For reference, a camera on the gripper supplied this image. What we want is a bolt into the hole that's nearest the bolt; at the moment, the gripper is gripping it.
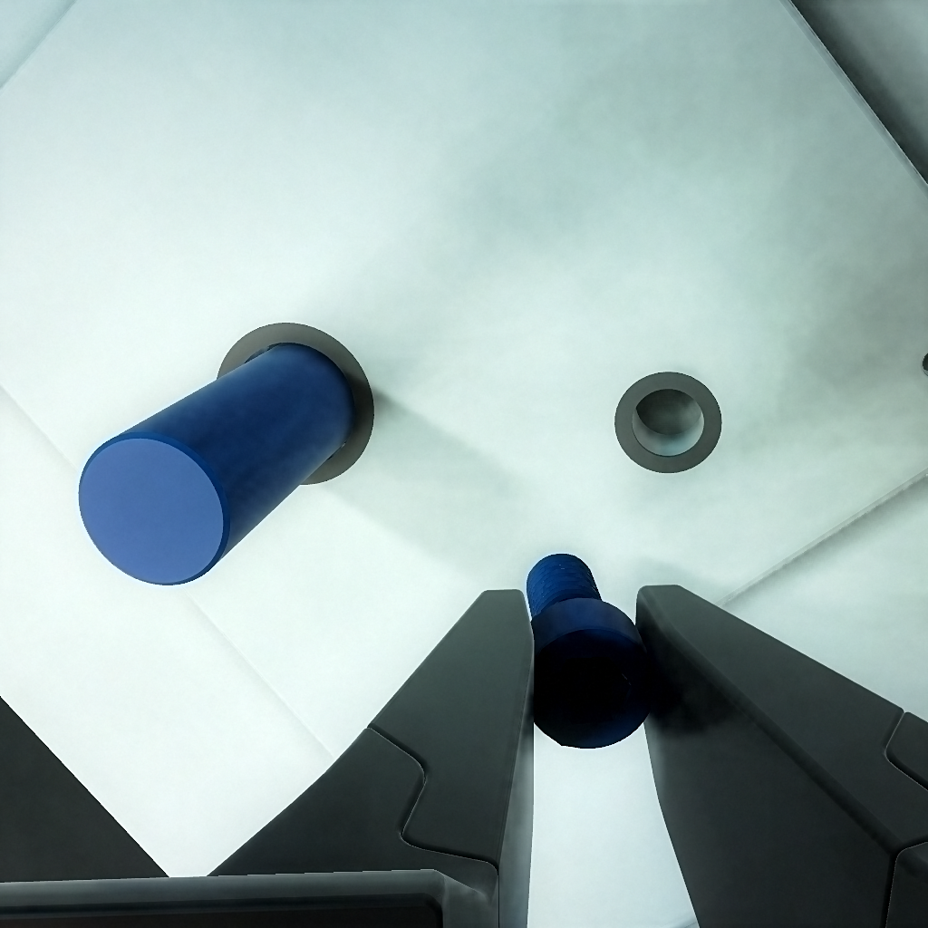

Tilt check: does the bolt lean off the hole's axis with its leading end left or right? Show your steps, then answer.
Leading end at [559, 583]
20 mm back along its center line: [579, 653]
If it were straight, that would be at [536, 664]
The difference has a component of 40.5 px right
At about 9.86 px/mm, that's 40.5 / 9.86 = 4.1 mm
Its tail end leans asin(4.1 / 20) = 12° that way, so its leading end points left
=> left
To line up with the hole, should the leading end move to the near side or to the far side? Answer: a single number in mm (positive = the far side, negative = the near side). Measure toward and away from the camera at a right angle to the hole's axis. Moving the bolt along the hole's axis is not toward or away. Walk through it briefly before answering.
Leading end at [559, 583], hole at [667, 423]
Gap along the axis ≈ 13.1 mm
Pushed straight in, it lands at [571, 542]
Its miss has a component of 135.6 px to the far side
Scale that way ≈ 7.37 px/mm
Offset = 135.6 / 7.37 = 18.4 mm
=> -18.4
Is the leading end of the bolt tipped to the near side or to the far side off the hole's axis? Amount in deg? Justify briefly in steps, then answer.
Leading end at [559, 583]
20 mm back along its center line: [579, 653]
If it were straight, that would be at [536, 664]
The difference has a component of 17.7 px to the near side
At about 8.66 px/mm, that's 17.7 / 8.66 = 2.0 mm
Its tail end leans asin(2.0 / 20) = 6° that way, so its leading end points to the far side
=> 6 deg to the far side
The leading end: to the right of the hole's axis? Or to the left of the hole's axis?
left
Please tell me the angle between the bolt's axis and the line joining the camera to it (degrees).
22
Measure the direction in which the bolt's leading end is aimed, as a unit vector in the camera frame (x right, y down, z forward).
[-0.02, -0.25, 0.97]
